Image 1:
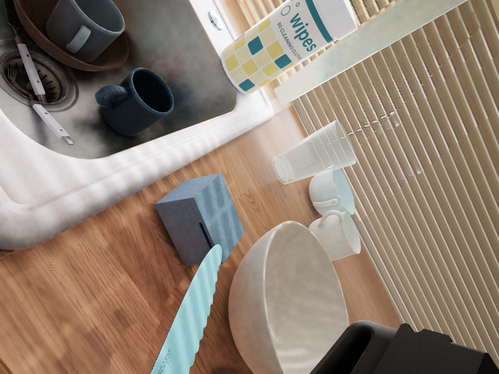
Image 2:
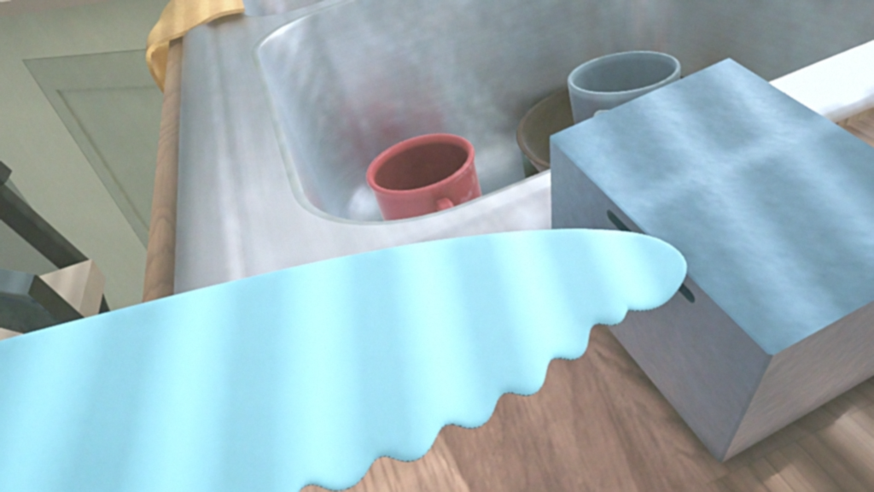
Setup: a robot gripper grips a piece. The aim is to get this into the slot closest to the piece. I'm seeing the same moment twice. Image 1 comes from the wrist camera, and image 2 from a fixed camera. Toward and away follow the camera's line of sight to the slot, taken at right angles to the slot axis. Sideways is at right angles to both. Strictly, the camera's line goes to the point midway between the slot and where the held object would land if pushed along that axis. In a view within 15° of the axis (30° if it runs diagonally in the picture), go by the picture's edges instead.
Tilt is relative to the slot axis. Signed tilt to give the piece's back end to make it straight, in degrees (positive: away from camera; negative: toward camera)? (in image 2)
+10.8°

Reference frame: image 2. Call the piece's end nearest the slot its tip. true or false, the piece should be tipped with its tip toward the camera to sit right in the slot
true

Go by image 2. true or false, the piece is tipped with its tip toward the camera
false

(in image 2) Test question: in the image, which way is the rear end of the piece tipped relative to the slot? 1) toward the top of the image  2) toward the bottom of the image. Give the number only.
1

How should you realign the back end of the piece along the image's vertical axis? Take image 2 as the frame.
Tilt it down

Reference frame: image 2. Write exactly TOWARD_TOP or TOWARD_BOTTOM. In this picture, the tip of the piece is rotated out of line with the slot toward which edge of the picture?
TOWARD_BOTTOM

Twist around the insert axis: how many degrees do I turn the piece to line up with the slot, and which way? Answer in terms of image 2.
5.9°, counterclockwise

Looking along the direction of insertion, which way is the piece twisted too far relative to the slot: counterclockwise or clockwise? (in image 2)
clockwise

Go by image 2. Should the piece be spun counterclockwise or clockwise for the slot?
Counterclockwise

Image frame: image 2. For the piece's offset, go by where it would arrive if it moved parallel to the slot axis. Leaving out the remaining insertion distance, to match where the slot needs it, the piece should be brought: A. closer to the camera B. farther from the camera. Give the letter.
B
